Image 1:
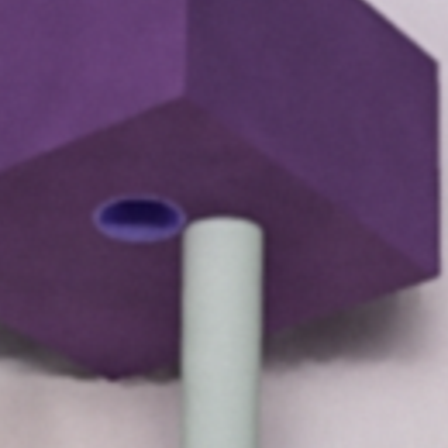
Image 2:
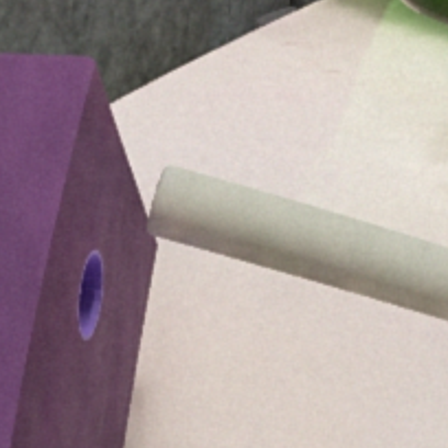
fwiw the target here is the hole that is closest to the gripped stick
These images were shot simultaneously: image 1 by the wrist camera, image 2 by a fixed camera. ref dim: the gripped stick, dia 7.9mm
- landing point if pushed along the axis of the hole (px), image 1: (224, 183)
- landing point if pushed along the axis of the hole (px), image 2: (110, 194)
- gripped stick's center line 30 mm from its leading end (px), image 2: (418, 275)
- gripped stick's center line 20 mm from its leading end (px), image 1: (220, 421)
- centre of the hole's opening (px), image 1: (139, 219)
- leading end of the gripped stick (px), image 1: (223, 228)
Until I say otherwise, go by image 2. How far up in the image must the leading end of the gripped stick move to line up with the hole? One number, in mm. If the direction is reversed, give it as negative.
-10.9
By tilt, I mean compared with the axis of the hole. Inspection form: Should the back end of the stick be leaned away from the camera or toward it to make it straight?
The back end should be leaned 6° toward the camera.
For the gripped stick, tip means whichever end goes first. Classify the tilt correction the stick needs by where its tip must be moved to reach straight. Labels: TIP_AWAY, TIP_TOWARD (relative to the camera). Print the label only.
TIP_AWAY
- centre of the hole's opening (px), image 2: (91, 294)
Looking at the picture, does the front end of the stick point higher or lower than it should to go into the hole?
higher
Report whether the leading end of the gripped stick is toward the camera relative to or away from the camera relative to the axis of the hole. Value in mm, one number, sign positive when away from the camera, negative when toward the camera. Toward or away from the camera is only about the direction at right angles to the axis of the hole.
3.7
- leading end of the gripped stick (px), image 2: (155, 198)
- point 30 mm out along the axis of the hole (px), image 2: (375, 327)
